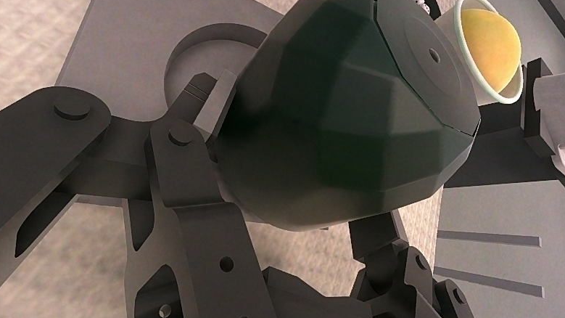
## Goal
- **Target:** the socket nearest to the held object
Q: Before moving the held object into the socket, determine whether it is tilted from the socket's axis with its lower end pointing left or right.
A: left
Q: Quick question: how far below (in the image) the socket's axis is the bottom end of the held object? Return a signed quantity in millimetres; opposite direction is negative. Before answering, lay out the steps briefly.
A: Lower end at (295, 145), socket at (250, 94)
Gap along the axis ≈ 13.8 mm
Pushed straight in, it lands at (281, 151)
Its miss has a component of 51.2 px down in the image
Scale that way ≈ 1.89 px/mm
Offset = 51.2 / 1.89 = 27.1 mm
So: 27.1
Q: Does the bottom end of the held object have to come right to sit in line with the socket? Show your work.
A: Lower end at (295, 145), socket at (250, 94)
Gap along the axis ≈ 13.8 mm
Pushed straight in, it lands at (281, 151)
Its miss has a component of 33.0 px right
Scale that way ≈ 1.87 px/mm
Offset = 33.0 / 1.87 = 17.6 mm
So: no
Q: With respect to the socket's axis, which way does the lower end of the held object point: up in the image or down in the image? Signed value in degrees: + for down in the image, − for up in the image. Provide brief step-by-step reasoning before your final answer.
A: Lower end at (295, 145)
50 mm back along its center line: (383, 87)
If it were straight, that would be at (378, 108)
The difference has a component of 25.3 px up in the image
At about 3.04 px/mm, that's 25.3 / 3.04 = 8.3 mm
Its top leans asin(8.3 / 50) = 10° that way, so its lower end points down in the image
So: 10
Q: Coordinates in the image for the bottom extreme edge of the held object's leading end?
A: (304, 232)
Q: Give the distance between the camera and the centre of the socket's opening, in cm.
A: 13.3 cm
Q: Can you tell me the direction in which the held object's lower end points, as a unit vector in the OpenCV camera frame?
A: [-0.55, 0.36, 0.75]
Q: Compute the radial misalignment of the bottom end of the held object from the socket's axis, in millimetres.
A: 32.3
